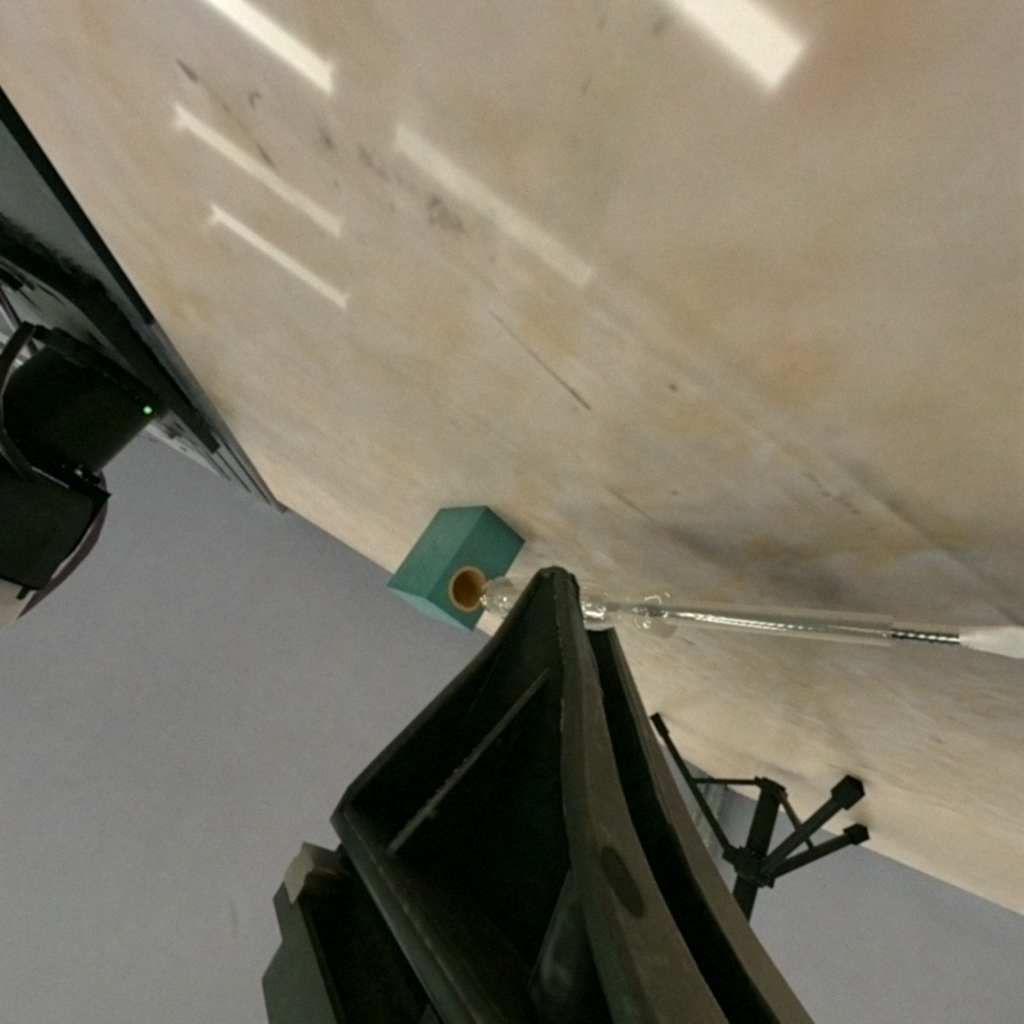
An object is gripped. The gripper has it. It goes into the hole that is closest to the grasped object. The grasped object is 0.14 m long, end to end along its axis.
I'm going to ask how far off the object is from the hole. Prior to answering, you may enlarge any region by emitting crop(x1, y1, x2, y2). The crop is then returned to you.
crop(410, 510, 540, 640)
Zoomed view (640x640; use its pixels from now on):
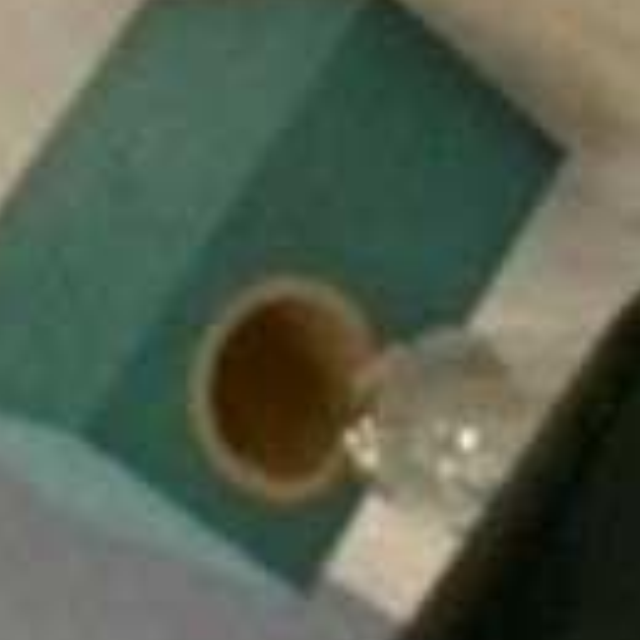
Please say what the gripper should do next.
Swing the object's rear end 4.6° toward the bottom of the picture, pivoting on its leading end. Shift the object 6.4 mm to the far side. Then slide it straight in.
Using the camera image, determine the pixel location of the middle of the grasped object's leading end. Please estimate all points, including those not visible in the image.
(405, 422)
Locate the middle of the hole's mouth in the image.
(287, 390)
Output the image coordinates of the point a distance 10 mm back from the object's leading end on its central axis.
(483, 429)
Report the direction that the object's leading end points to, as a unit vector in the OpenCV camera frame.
[-0.61, 0.10, 0.79]
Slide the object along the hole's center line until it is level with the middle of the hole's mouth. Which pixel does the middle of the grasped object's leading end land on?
(224, 380)
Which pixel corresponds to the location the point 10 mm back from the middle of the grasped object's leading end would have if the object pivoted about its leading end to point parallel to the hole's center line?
(479, 440)
